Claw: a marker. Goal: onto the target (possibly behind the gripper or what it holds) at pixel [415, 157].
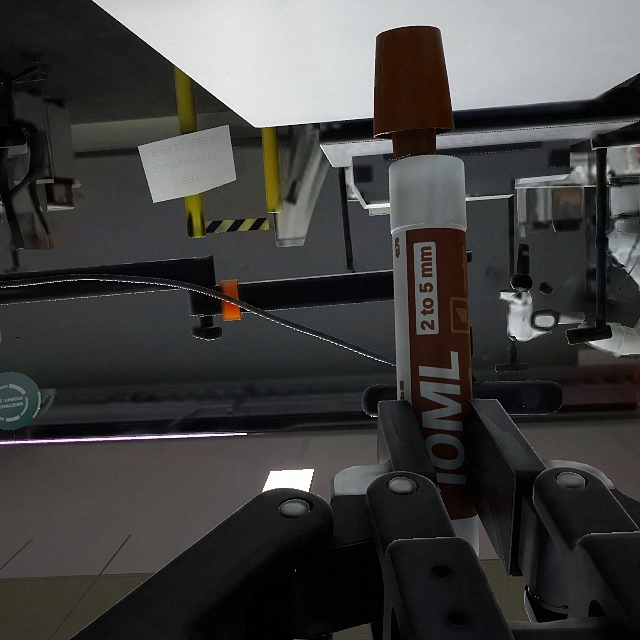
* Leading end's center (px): (426, 165)
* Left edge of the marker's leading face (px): (388, 168)
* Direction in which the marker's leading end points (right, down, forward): [-0.02, -1.00, 0.09]
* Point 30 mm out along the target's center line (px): (422, 283)
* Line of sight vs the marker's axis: 73 degrees
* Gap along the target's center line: 2.1 mm
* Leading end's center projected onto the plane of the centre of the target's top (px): (425, 156)
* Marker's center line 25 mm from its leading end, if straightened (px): (431, 270)

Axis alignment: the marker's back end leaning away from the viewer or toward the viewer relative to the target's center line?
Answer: Toward

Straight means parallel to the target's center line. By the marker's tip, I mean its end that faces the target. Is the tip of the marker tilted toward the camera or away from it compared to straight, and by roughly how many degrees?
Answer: Away from the camera, 13°

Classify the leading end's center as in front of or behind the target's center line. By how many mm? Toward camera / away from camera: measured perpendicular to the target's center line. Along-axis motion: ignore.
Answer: Can't tell exactly from this view: probably between 5.0 mm in front and 8.0 mm behind. I'd look again from closer, or from another side.

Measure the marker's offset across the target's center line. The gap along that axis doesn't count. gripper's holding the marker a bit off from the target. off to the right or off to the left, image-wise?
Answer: to the right

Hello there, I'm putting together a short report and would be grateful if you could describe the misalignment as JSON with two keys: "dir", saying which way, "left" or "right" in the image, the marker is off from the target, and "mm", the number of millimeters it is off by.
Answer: {"dir": "right", "mm": 2.5}

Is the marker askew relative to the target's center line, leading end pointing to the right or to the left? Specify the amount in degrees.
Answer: 1 degree right
